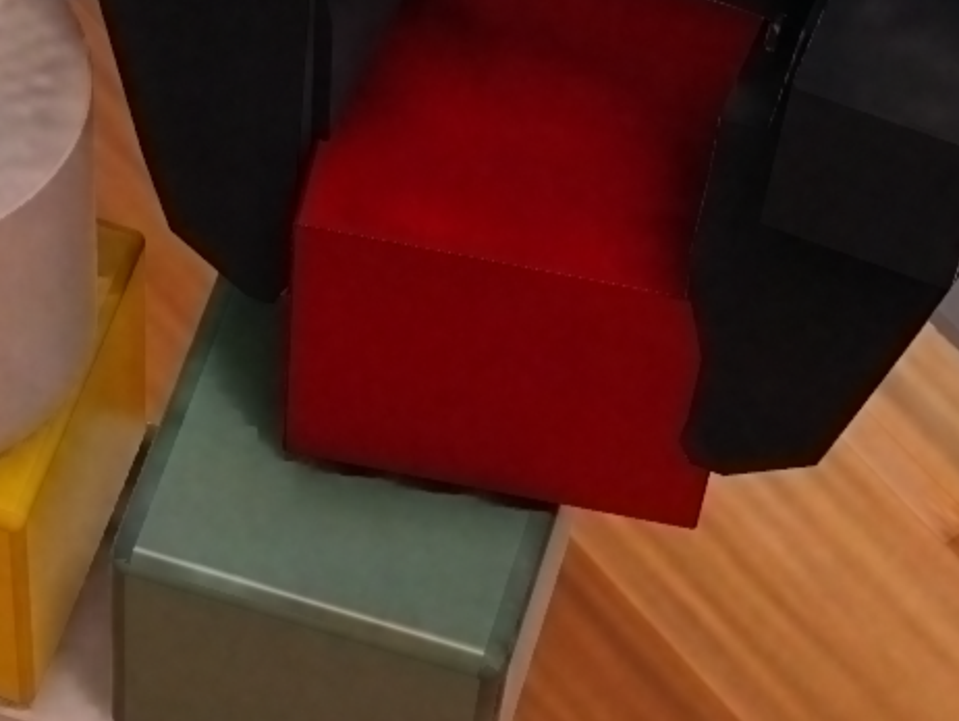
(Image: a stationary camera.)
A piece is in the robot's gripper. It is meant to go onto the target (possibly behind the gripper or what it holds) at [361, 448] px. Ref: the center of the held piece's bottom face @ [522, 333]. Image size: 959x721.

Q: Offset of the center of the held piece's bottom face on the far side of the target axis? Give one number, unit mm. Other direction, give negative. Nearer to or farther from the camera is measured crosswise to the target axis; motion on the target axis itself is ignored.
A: 10.9
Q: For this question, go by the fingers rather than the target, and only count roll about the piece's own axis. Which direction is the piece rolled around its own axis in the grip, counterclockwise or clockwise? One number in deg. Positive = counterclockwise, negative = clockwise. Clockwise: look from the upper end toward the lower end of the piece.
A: 11
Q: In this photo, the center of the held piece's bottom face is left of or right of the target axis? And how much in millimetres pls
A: Right, 10.8 mm
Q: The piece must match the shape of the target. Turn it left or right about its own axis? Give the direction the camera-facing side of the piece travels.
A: Left
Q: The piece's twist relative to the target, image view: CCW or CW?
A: CCW
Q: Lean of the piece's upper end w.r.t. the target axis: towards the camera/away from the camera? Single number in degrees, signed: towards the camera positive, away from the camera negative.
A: 0
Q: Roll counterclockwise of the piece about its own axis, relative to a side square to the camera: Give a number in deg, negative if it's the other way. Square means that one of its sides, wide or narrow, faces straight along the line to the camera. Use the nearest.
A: -3
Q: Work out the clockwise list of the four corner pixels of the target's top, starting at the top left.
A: [227, 242], [606, 348], [503, 668], [104, 552]
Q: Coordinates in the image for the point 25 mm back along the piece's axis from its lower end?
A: [551, 134]
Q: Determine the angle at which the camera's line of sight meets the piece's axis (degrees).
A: 34 deg
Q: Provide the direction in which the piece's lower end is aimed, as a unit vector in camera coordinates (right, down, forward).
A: [-0.05, 0.53, 0.85]
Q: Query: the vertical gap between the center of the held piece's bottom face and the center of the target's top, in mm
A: 1.5 mm
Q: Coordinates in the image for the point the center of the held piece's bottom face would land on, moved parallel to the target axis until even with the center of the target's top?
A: [520, 344]
